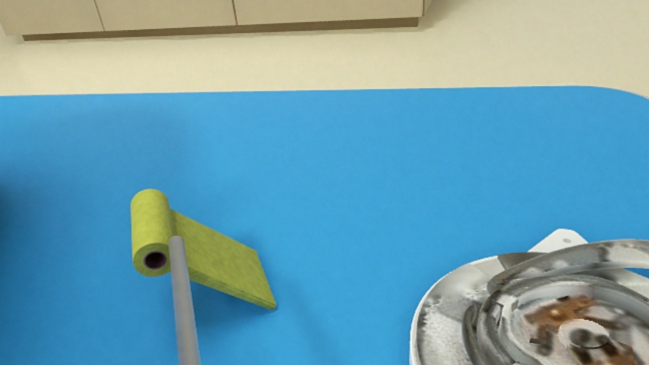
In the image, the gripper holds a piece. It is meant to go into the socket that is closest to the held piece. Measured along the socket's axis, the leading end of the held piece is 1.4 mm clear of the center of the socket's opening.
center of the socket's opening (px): (155, 260)
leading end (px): (176, 241)
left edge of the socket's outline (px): (144, 261)
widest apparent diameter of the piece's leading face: 16 px
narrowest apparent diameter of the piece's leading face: 13 px
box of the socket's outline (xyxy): [145, 252, 165, 268]
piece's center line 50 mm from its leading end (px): (186, 332)
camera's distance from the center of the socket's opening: 19.8 cm
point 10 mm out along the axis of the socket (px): (156, 277)
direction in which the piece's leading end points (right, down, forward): [-0.16, -0.42, 0.89]
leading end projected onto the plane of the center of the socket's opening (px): (175, 239)
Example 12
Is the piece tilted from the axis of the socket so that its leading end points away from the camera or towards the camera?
away
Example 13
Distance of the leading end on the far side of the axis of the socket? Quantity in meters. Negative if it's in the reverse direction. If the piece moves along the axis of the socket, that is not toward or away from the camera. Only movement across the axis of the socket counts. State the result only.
-0.0089
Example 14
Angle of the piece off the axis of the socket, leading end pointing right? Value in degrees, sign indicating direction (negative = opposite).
+1
